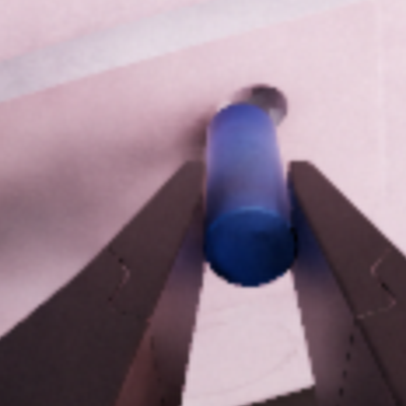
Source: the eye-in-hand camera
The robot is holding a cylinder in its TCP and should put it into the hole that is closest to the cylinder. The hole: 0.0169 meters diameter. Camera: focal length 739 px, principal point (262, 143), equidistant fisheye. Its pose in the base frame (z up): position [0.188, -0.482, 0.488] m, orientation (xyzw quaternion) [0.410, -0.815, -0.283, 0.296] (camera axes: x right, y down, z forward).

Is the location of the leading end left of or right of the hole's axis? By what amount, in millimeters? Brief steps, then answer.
Leading end at (241, 134), hole at (252, 113)
Gap along the axis ≈ 5.8 mm
Pushed straight in, it lands at (235, 117)
Its miss has a component of 17.7 px left
Scale that way ≈ 4.35 px/mm
Offset = 17.7 / 4.35 = 4.1 mm
=> 4.1 mm left
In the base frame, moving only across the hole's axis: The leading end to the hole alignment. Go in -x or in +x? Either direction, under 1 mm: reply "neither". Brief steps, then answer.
Move right ≈ 4.1 mm, along [-0.31, -0.95, 0.00]
Move away from the camera ≈ 0.7 mm, along [-0.95, 0.31, 0.00]
x: 4.1 × -0.31 + 0.7 × -0.95 = -1.9 mm
=> -x
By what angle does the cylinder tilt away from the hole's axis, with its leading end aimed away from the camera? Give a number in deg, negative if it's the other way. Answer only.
25
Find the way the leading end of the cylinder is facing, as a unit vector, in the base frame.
[-0.43, 0.05, -0.90]
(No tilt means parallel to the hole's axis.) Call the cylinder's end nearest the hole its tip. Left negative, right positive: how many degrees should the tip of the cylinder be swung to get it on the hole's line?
-5°
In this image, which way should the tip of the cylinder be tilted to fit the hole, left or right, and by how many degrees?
Left, 5 degrees
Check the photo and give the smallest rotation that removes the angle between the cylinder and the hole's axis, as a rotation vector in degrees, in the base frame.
[-3, -26, 0]
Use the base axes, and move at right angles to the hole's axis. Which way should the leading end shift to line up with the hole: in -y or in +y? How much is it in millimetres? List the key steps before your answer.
Move right ≈ 4.1 mm, along [-0.31, -0.95, 0.00]
Move away from the camera ≈ 0.7 mm, along [-0.95, 0.31, 0.00]
y: 4.1 × -0.95 + 0.7 × 0.31 = -3.7 mm
=> 3.7 mm -y
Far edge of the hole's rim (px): (260, 136)
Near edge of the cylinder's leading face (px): (231, 103)
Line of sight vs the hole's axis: 46°
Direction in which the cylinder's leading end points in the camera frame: [-0.06, -0.39, 0.92]
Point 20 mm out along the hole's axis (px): (275, 177)
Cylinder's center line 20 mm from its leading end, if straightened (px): (263, 202)
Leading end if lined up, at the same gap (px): (259, 130)
